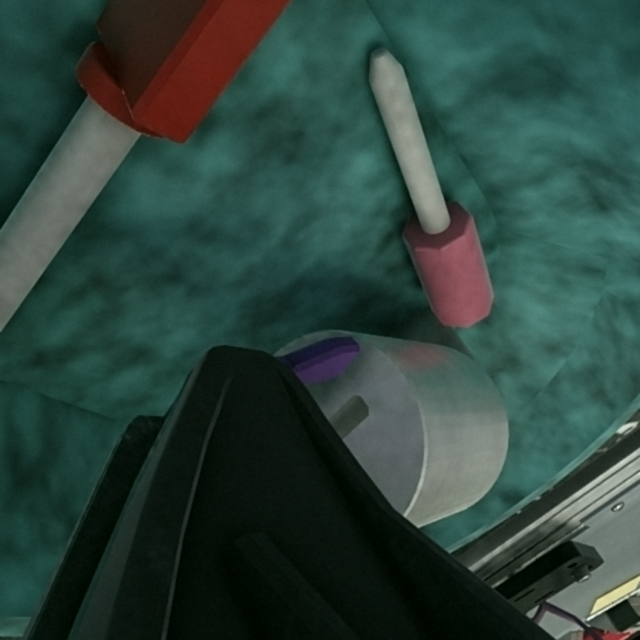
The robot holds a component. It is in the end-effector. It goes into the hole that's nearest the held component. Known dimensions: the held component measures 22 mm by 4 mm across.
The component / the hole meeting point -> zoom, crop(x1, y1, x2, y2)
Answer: crop(150, 220, 510, 580)
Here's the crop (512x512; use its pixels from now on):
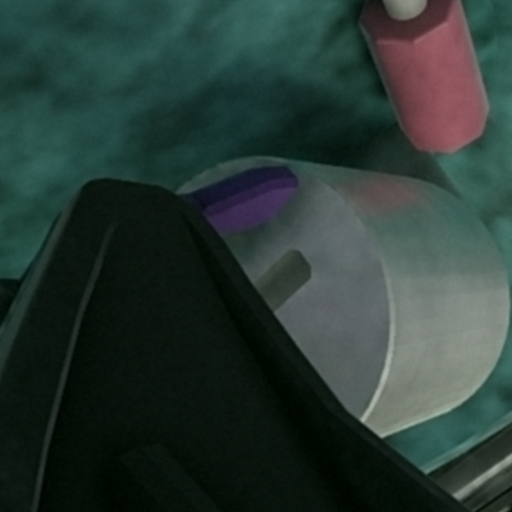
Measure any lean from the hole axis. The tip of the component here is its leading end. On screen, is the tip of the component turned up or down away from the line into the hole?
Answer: up
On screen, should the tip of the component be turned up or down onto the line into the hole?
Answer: down
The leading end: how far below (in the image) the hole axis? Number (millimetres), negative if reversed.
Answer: -10.7
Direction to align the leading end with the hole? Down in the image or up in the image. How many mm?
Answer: Down, 10.7 mm
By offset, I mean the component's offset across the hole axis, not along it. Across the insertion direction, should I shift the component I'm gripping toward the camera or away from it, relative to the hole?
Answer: I should shift it away from the camera.
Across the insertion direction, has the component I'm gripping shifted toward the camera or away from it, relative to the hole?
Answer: It has shifted toward the camera.
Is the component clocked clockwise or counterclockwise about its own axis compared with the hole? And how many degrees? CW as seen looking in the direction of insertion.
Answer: Counterclockwise, 5°
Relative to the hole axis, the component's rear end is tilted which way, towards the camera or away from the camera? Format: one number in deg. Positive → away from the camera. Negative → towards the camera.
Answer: 1
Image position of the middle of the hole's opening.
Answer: [248, 312]
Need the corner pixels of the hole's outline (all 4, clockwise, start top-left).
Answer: [186, 347], [294, 244], [315, 273], [204, 376]
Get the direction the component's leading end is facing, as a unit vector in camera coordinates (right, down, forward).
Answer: [0.55, -0.01, 0.83]
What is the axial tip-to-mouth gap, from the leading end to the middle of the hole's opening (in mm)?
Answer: 3.4 mm
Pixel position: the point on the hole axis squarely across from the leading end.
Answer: [234, 313]
